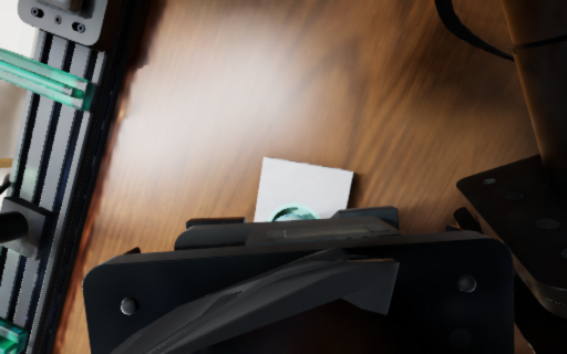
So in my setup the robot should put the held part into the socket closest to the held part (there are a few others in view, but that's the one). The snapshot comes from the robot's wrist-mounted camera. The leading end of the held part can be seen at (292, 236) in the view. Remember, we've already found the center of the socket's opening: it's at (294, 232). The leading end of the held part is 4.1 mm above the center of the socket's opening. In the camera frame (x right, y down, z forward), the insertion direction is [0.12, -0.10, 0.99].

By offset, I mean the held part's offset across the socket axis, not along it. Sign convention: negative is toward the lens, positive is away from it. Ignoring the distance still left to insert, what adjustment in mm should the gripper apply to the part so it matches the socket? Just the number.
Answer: -2.2

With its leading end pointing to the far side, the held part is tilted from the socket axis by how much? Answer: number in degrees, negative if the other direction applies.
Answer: +1

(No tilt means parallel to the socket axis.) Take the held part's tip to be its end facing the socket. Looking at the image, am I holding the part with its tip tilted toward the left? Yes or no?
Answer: Yes

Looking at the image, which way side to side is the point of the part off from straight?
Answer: Left
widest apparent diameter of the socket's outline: 51 px
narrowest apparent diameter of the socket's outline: 49 px
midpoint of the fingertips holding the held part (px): (291, 238)
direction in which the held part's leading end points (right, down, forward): [0.01, -0.10, 1.00]
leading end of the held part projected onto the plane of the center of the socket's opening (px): (292, 234)
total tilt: 6 deg
